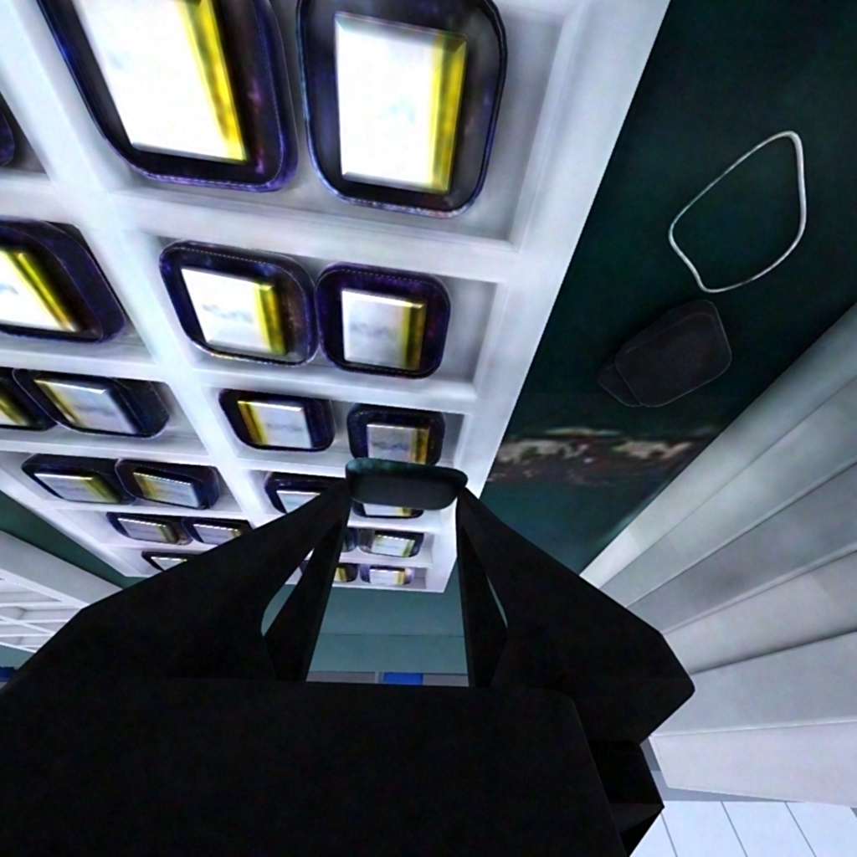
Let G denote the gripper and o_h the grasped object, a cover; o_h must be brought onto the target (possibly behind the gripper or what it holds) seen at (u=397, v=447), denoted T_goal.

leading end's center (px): [404, 484]
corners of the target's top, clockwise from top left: [365, 424], [429, 429], [424, 467], [368, 464]
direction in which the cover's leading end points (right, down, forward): [0.03, -0.82, 0.57]
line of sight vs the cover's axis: 66°
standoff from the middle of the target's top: 27 mm
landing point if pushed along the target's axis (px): [408, 437]

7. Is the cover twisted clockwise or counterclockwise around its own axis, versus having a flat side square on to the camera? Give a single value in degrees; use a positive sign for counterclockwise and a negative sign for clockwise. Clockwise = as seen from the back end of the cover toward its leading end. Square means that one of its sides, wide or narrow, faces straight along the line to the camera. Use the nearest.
-6

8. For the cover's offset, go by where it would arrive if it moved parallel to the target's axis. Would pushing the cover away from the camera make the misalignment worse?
No

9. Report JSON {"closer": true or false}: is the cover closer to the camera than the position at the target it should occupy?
{"closer": true}

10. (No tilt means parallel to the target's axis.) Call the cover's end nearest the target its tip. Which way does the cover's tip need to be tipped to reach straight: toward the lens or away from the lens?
Away from the lens, by 14°.

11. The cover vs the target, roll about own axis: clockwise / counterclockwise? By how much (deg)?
clockwise, 8°

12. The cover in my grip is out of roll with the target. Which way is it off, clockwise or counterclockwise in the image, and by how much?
Clockwise, by 8°.

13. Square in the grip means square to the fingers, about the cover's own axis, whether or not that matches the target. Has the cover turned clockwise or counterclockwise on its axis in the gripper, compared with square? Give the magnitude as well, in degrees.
clockwise, 8°

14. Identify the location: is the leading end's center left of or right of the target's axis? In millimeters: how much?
right, 5 mm

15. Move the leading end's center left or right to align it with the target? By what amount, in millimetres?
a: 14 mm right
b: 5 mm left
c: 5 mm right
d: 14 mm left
b
